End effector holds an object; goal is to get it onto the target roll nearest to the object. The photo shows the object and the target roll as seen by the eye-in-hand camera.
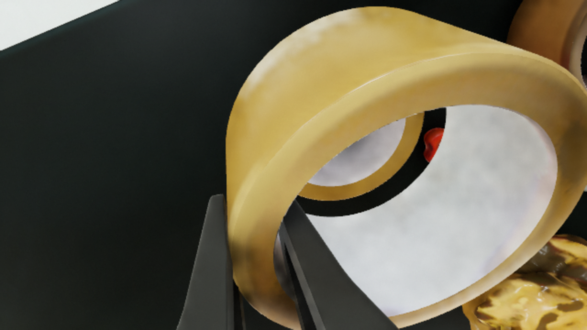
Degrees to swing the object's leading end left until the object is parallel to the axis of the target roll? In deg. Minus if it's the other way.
-6.8
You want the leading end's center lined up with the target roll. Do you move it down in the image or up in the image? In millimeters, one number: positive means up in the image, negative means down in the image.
-8.6
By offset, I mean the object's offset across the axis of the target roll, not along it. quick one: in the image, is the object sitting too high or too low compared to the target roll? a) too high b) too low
a
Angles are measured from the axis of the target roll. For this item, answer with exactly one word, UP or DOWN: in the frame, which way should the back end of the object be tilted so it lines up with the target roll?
UP
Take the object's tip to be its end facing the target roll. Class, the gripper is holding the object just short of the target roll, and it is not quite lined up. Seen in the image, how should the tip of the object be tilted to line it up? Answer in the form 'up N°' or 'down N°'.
down 9.0°
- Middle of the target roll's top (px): (336, 125)
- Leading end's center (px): (353, 145)
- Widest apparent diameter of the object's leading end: 263 px
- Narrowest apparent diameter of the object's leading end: 207 px
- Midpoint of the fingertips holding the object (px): (249, 198)
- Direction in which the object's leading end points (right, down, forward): [-0.19, -0.56, 0.81]
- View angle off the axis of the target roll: 21.9 degrees
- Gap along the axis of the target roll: 48.7 mm
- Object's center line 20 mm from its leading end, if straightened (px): (368, 168)
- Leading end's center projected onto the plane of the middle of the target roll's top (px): (331, 109)
